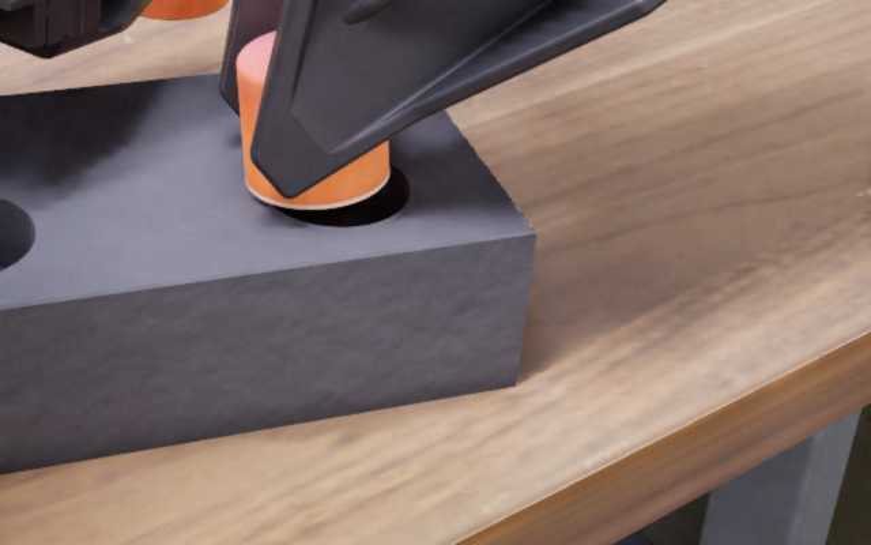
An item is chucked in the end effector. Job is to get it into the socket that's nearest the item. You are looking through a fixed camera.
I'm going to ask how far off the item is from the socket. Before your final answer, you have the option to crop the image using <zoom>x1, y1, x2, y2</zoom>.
<zoom>110, 60, 410, 360</zoom>
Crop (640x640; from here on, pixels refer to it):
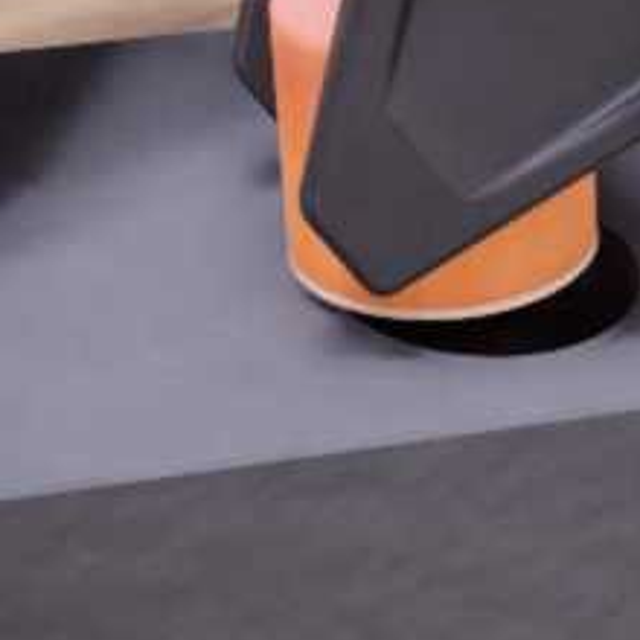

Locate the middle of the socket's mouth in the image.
(481, 269)

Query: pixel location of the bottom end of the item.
(443, 246)

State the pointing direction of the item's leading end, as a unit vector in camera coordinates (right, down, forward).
[0.03, 0.85, 0.52]

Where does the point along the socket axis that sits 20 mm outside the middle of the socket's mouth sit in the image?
(494, 71)

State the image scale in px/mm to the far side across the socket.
5.9

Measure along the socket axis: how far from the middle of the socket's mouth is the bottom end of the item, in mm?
1.9 mm

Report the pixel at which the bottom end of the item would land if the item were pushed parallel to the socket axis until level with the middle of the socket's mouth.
(442, 264)

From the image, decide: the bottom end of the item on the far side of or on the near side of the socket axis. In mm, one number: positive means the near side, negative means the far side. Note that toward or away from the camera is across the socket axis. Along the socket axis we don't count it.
-0.4

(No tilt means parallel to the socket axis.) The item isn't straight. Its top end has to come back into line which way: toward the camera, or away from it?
toward

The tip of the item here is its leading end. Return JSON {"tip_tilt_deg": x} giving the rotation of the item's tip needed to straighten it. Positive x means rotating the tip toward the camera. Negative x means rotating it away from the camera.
{"tip_tilt_deg": -3}

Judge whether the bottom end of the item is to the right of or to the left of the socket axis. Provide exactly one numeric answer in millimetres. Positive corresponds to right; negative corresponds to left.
-3.5

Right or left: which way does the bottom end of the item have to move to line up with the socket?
right

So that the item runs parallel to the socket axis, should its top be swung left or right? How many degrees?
right, 6°

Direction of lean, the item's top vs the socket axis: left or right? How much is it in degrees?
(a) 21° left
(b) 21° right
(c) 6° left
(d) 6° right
c
